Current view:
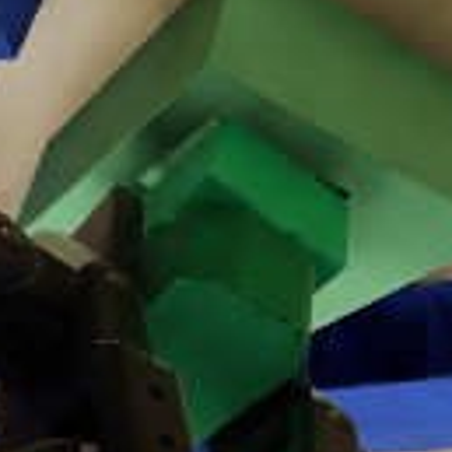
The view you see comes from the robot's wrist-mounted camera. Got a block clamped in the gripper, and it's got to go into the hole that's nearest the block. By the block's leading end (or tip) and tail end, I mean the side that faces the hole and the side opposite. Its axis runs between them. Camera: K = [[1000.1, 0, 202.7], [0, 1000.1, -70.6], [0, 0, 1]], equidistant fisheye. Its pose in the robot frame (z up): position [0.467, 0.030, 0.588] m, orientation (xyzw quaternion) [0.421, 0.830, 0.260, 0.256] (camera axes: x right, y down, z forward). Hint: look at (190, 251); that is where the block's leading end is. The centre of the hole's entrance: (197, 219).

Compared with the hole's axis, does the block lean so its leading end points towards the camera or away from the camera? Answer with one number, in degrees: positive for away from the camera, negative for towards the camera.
19
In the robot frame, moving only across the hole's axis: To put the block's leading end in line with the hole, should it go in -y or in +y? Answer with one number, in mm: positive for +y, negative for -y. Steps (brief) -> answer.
Move right ≈ -0.1 mm, along [-0.41, 0.91, 0.00]
Move away from the camera ≈ 6.5 mm, along [0.91, 0.41, 0.00]
y: -0.1 × 0.91 + 6.5 × 0.41 = 2.6 mm
Answer: 2.6
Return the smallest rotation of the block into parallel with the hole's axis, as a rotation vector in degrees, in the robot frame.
[-7, 18, 0]
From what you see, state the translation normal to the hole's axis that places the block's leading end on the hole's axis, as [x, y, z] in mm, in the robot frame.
[5.9, 2.6, 0.0]
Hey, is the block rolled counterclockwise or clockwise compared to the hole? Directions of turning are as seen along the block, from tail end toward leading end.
Clockwise
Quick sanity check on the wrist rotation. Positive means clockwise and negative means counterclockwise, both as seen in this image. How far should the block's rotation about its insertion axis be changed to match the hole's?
-2°
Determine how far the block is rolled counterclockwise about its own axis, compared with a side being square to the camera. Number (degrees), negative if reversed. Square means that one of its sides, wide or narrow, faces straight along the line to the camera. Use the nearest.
-27
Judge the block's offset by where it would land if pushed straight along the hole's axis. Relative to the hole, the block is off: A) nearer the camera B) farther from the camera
A
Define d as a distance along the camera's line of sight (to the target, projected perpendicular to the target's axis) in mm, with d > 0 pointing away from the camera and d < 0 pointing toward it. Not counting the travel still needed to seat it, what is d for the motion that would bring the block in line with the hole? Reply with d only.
6.5
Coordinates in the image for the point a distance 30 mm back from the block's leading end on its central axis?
(163, 355)
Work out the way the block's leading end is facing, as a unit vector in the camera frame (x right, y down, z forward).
[0.15, -0.38, 0.92]
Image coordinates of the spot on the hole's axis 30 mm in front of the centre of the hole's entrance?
(165, 341)
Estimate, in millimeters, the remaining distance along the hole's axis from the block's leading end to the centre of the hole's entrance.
11.7 mm
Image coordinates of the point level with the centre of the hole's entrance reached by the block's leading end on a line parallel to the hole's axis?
(202, 204)
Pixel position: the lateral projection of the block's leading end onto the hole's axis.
(185, 265)
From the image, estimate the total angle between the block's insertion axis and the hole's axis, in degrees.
19 degrees
